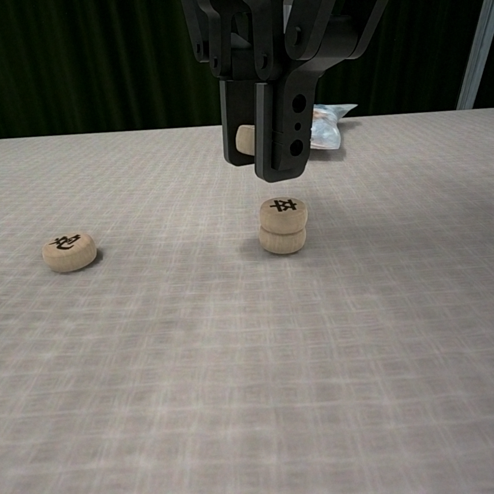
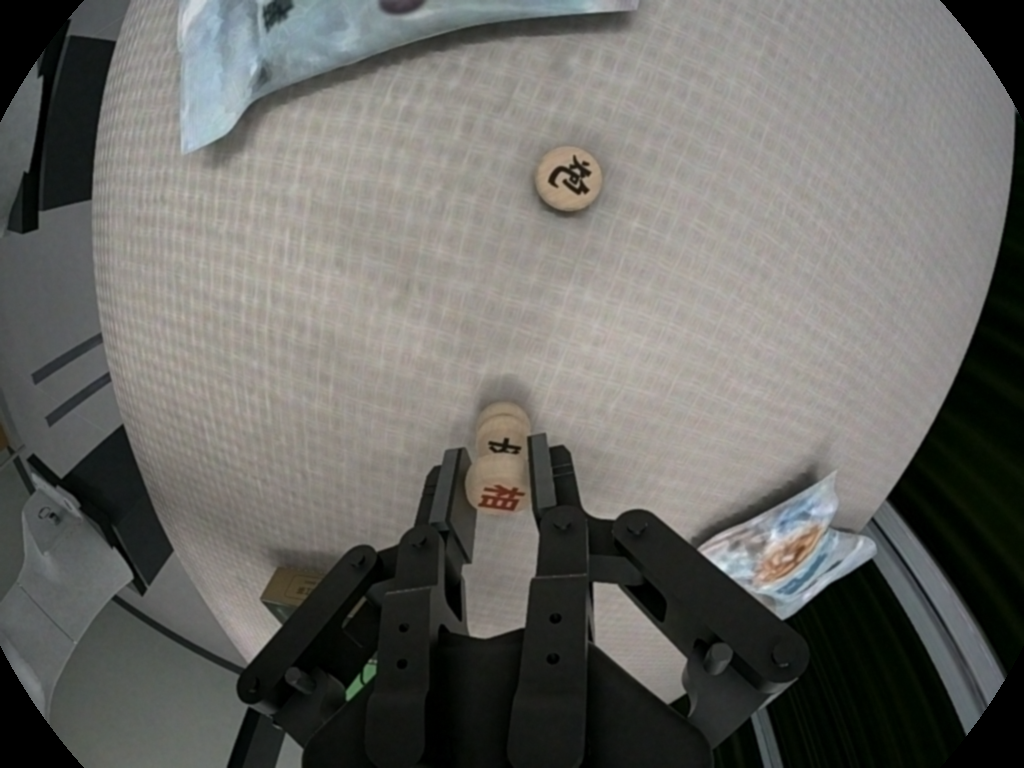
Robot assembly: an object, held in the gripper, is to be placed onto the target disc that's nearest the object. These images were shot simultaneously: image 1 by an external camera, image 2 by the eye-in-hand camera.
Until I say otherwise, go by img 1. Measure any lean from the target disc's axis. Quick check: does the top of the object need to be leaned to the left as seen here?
Yes.

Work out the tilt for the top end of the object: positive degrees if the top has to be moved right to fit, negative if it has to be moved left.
-9°

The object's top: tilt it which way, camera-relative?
Toward the camera.

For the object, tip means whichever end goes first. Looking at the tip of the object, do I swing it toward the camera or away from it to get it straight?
Away

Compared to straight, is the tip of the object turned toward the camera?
Yes

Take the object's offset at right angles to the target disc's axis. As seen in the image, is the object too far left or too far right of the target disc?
Too far left

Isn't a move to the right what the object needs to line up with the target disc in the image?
Yes

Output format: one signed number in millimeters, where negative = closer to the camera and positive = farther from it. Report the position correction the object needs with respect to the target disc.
3.5

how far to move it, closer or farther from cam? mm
farther, 3.5 mm
